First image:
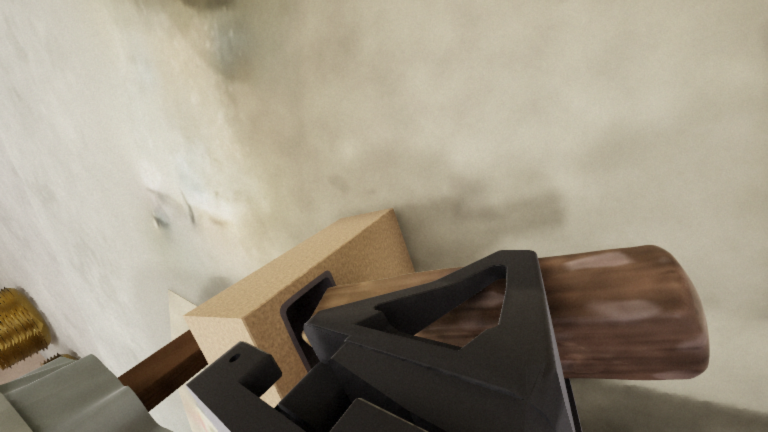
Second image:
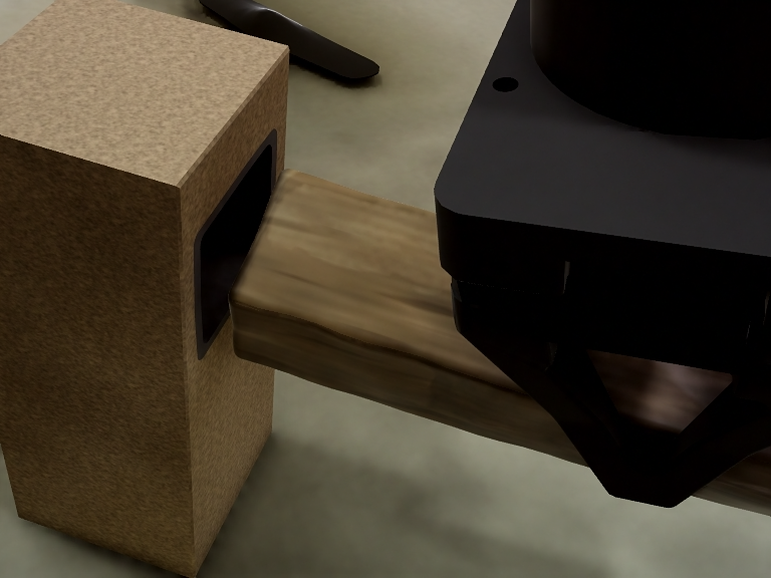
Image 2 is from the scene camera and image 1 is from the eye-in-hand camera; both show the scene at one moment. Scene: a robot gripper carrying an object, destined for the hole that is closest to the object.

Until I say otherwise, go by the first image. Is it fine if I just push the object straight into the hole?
Not yet. Swing the object's tail end 5° down in the image, pivoting on its leading end. Twist it 18° clockwise, as seen from its tail end. Move the object 3.5 mm up in the image and 2.7 mm closer to the camera. Then push it straight in.
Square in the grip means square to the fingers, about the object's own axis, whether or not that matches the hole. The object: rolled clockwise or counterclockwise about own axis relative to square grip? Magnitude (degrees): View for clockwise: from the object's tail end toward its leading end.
counterclockwise, 13°
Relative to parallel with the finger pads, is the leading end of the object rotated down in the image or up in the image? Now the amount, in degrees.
down, 3°
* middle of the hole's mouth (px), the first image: (321, 323)
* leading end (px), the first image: (332, 330)
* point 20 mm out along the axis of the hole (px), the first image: (349, 324)
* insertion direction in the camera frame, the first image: [-0.81, 0.15, 0.57]
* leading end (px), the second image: (255, 262)
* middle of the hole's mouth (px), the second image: (237, 243)
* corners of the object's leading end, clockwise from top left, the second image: (282, 161), (282, 233), (229, 359), (223, 297)
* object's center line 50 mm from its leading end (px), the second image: (469, 328)
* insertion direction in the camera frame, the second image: [-0.95, -0.28, 0.15]
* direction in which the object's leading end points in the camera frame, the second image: [-0.95, -0.30, 0.06]
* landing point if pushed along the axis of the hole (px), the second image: (229, 254)
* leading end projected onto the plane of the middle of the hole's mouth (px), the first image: (324, 330)
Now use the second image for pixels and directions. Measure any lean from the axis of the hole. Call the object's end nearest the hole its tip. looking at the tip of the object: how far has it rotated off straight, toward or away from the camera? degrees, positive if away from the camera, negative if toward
-5°
